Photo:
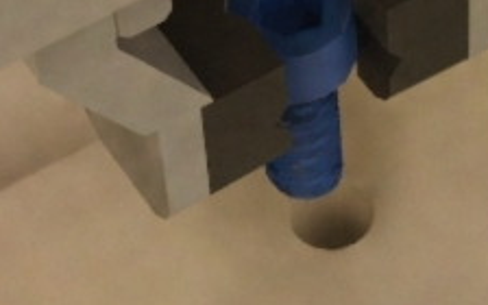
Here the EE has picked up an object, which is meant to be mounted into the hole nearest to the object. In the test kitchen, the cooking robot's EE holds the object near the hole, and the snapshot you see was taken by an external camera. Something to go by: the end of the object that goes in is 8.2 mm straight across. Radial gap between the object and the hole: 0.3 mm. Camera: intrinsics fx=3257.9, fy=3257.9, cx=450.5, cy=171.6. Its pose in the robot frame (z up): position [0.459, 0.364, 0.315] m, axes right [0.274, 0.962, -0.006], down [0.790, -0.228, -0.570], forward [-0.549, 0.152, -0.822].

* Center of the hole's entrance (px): (330, 212)
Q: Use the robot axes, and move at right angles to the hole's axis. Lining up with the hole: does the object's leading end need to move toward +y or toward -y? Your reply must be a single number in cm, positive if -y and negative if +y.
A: -0.27
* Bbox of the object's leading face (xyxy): [265, 137, 343, 200]
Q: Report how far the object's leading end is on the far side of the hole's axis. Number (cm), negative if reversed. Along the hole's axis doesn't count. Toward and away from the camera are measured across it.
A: -0.13
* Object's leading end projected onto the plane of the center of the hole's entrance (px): (308, 224)
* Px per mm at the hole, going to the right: 9.2
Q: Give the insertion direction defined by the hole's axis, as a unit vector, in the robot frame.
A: [0.00, 0.00, -1.00]
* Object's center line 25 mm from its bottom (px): (288, 25)
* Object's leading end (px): (304, 168)
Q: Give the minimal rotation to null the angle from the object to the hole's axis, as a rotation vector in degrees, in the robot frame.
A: [-1, 0, 0]
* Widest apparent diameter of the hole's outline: 83 px
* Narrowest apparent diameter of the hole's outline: 69 px
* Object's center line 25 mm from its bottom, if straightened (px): (293, 25)
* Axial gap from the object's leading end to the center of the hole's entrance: 1.05 cm
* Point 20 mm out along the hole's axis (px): (324, 104)
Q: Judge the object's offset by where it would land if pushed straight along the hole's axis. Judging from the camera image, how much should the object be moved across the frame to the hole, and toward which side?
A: 2.5 mm toward the right
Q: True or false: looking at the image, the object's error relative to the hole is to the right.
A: False
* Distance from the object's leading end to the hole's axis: 0.28 cm
